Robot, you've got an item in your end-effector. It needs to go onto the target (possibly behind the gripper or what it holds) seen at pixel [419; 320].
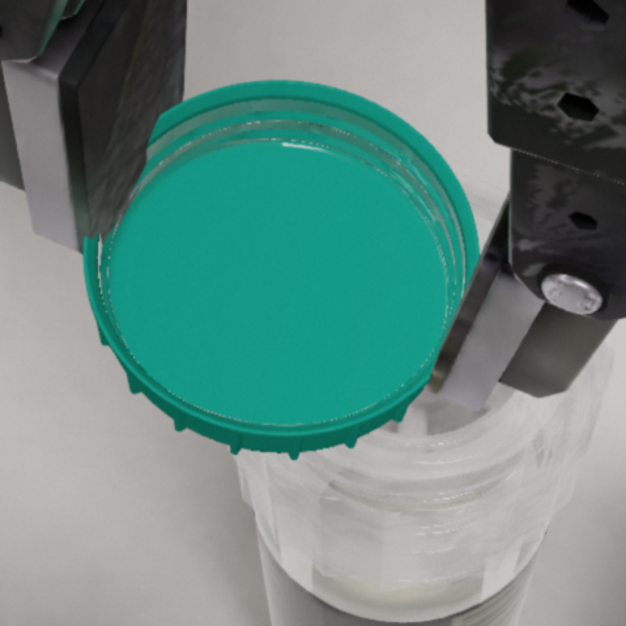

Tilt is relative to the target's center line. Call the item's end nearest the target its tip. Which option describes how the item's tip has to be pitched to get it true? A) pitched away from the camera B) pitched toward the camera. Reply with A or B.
B

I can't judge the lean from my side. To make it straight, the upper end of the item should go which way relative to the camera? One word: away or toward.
away

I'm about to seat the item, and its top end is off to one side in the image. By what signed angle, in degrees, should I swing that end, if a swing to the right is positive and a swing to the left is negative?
-6°

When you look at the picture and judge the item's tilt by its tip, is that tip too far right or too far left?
The tip is too far left.

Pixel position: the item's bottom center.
(283, 292)

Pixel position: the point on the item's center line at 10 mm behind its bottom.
(289, 257)

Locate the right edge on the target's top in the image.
(579, 321)

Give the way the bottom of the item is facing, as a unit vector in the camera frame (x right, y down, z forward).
[-0.31, 0.32, 0.90]

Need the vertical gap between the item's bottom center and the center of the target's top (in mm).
4.8 mm

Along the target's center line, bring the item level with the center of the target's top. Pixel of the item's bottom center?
(285, 313)
